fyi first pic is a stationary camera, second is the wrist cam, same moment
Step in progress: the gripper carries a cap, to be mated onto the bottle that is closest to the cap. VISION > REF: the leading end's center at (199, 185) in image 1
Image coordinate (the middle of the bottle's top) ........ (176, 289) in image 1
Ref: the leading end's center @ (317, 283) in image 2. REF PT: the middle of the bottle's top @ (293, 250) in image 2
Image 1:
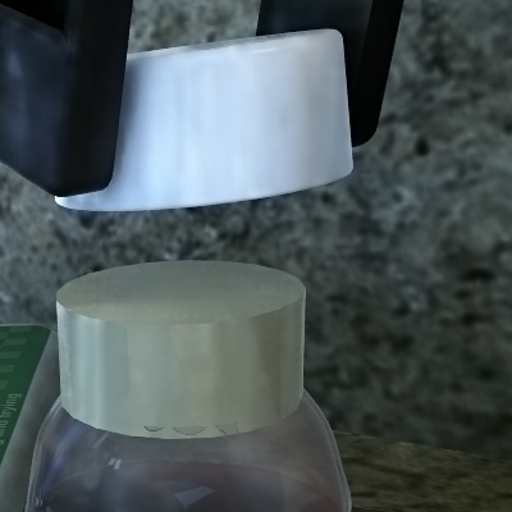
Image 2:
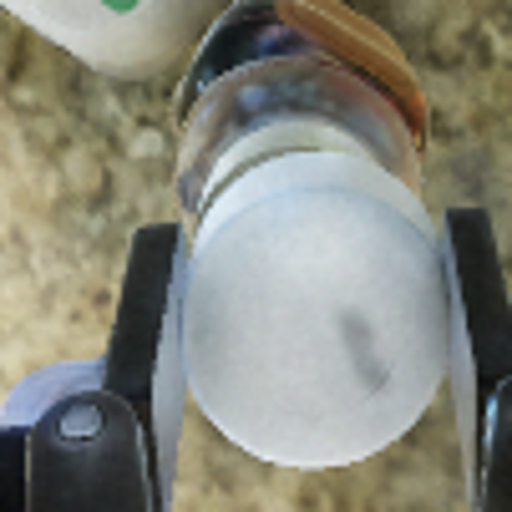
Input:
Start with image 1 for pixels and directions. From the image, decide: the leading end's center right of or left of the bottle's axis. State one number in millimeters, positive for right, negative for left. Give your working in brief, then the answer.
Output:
Leading end at (199, 185), bottle at (176, 289)
Gap along the axis ≈ 14.6 mm
Pushed straight on, it lands at (199, 284)
Its miss has a component of 23.1 px right
Scale that way ≈ 7.02 px/mm
Offset = 23.1 / 7.02 = 3.3 mm
Answer: +3.3
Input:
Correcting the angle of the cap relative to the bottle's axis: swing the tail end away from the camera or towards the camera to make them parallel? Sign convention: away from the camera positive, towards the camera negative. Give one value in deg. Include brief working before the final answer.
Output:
Leading end at (199, 185)
10 mm back along its center line: (194, 114)
If it were straight, that would be at (199, 114)
The difference has a component of 0.5 px away from the camera
At about 0.92 px/mm, that's 0.5 / 0.92 = 0.5 mm
Its tail end leans asin(0.5 / 10) = 3° that way, so its leading end points towards the camera
Answer: -3
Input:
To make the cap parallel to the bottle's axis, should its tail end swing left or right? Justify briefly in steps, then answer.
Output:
Leading end at (199, 185)
10 mm back along its center line: (194, 114)
If it were straight, that would be at (199, 114)
The difference has a component of 4.1 px left
At about 7.37 px/mm, that's 4.1 / 7.37 = 0.6 mm
Its tail end leans asin(0.6 / 10) = 3° that way, so its leading end points right
Answer: Right
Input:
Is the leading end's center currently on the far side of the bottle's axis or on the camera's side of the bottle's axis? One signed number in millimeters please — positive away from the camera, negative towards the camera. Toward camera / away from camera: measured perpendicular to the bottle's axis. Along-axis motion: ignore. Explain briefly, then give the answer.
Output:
Image 1: leading end at (199, 185), bottle at (176, 289)
Image 2: leading end at (317, 283), bottle at (293, 250)
Let g be the gap along the axis, d the offset away from image 1's camera, and s the offset to the right in image 1
s ≈ 3.3 mm
In image 1 it looks 14.7 mm out along the axis: 0.96 g + 0.26 d = 14.7
In image 2 it looks 4.7 mm out along the axis: 0.35 g - 0.8 d + 0.49 s = 4.7
Solving: g = 14.6 mm, d = 2.5 mm
Answer: +2.5
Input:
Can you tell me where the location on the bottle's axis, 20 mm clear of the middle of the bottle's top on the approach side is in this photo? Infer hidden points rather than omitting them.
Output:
(175, 151)
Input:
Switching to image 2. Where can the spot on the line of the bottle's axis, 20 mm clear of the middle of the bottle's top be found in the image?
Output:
(290, 298)
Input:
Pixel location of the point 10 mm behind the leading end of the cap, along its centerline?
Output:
(316, 304)
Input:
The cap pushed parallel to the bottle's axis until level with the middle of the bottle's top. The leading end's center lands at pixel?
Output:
(317, 249)
